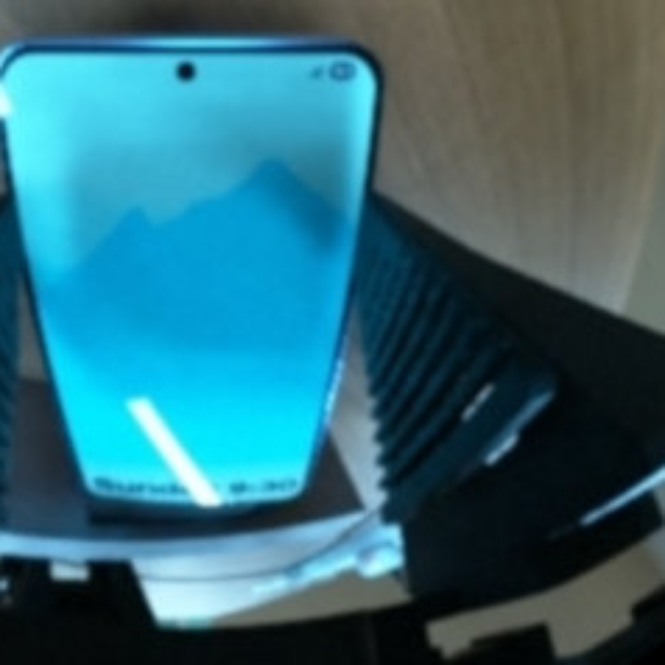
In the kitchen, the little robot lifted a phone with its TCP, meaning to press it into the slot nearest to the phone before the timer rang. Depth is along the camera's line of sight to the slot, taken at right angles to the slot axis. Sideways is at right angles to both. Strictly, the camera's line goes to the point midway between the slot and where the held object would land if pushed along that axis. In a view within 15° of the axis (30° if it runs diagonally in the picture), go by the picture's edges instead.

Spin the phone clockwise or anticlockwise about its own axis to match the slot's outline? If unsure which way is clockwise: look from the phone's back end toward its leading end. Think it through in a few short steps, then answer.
Across its leading end, its midline runs from [97, 490] to [291, 491]
Matched to the slot, that would run from [97, 510] to [285, 472]
So it's rolled about 15° clockwise
Final answer: anticlockwise
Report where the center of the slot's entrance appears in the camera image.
[189, 511]
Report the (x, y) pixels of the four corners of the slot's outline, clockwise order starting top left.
[84, 497], [271, 493], [279, 515], [88, 524]
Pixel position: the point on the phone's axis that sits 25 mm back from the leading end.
[193, 458]
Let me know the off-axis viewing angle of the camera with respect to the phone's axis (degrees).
28
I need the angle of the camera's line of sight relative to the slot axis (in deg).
34
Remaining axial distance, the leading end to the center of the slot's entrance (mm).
13.7 mm
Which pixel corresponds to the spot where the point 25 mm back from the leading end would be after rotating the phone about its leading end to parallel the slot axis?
[231, 464]
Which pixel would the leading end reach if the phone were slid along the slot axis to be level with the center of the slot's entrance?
[176, 508]
